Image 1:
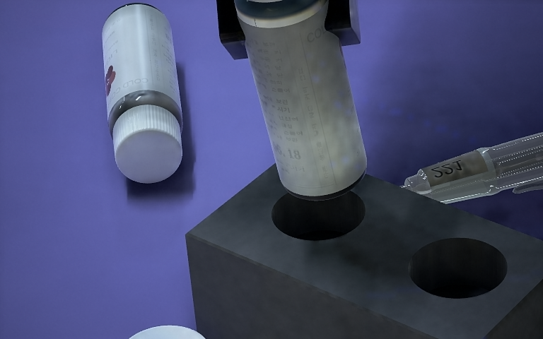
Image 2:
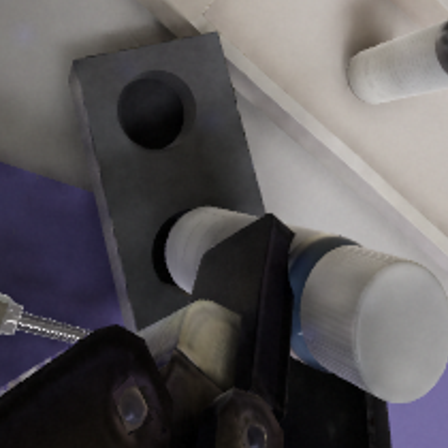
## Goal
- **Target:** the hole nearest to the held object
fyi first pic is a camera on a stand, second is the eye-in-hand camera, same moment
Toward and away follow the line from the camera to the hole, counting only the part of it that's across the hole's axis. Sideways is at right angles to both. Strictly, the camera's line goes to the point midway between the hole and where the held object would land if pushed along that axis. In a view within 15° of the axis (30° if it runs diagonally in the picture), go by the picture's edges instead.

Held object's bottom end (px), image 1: [325, 175]
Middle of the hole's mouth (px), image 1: [318, 212]
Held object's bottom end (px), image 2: [201, 248]
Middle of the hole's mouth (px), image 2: [192, 251]
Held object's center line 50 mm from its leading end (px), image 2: [303, 289]
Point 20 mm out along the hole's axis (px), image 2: [212, 262]
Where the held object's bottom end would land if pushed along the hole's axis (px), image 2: [189, 242]
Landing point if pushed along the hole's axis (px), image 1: [327, 215]
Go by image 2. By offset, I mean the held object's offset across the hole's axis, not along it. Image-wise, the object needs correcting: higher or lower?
Lower
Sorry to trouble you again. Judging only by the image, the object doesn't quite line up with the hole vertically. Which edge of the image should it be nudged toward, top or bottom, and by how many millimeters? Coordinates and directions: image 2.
Bottom, 2.0 mm
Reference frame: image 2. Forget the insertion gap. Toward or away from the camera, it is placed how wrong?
Too much toward the camera
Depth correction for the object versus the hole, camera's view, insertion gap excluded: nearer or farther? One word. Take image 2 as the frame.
farther
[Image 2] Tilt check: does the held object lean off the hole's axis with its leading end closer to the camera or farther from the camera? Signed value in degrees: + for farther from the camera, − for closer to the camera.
-8.0
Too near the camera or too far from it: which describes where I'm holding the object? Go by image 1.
Too near the camera.
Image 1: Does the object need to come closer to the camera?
No.
